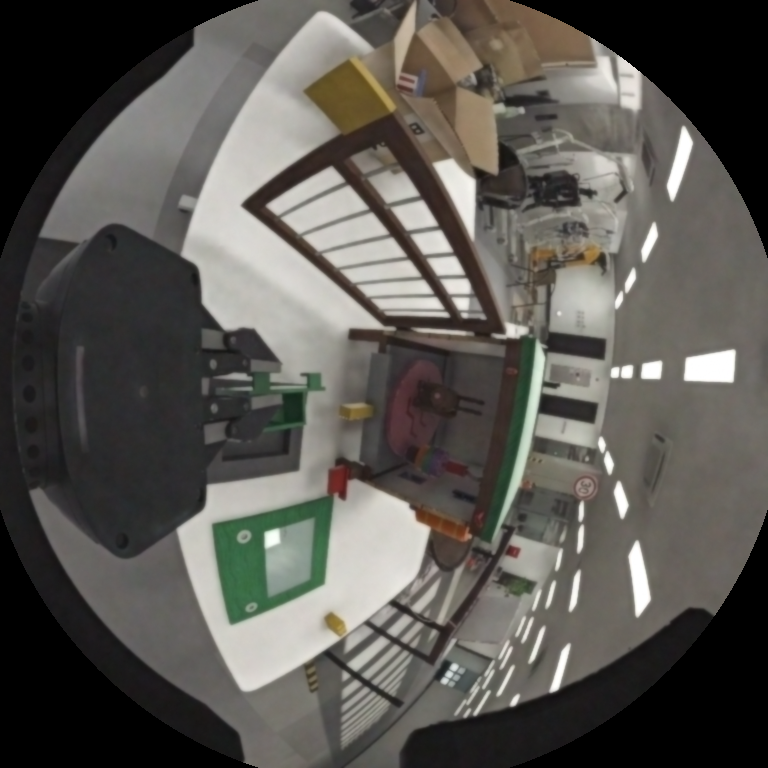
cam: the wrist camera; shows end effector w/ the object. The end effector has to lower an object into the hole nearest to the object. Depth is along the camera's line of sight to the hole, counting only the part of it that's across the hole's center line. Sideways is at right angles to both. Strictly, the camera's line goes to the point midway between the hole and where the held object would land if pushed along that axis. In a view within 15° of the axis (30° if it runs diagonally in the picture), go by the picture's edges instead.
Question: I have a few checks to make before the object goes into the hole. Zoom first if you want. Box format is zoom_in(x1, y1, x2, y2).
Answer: zoom_in(110, 300, 350, 540)
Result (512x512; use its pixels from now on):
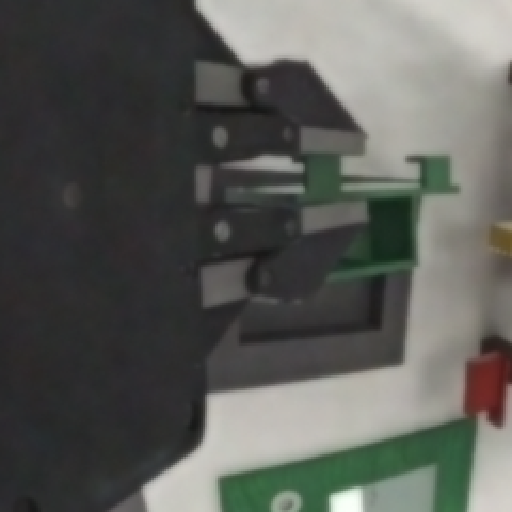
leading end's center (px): (304, 227)
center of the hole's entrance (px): (316, 296)
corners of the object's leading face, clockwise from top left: (225, 189), (370, 183), (372, 258), (230, 278)
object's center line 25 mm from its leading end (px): (339, 232)
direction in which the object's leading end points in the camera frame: [-0.83, 0.00, 0.55]
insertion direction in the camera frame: [-0.79, -0.16, 0.60]
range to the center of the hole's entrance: 25.4 cm
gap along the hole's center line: 12 mm
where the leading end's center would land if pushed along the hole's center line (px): (291, 221)
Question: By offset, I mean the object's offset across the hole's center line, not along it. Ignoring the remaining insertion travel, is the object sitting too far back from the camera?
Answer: No.
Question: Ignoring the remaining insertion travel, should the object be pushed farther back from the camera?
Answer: Yes.
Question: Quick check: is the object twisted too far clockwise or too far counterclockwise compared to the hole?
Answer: counterclockwise
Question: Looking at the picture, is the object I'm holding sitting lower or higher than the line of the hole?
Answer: higher
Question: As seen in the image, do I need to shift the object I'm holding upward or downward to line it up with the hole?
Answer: downward
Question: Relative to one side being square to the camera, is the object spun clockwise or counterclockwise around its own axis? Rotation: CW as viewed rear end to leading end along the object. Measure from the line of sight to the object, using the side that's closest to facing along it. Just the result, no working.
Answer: counterclockwise
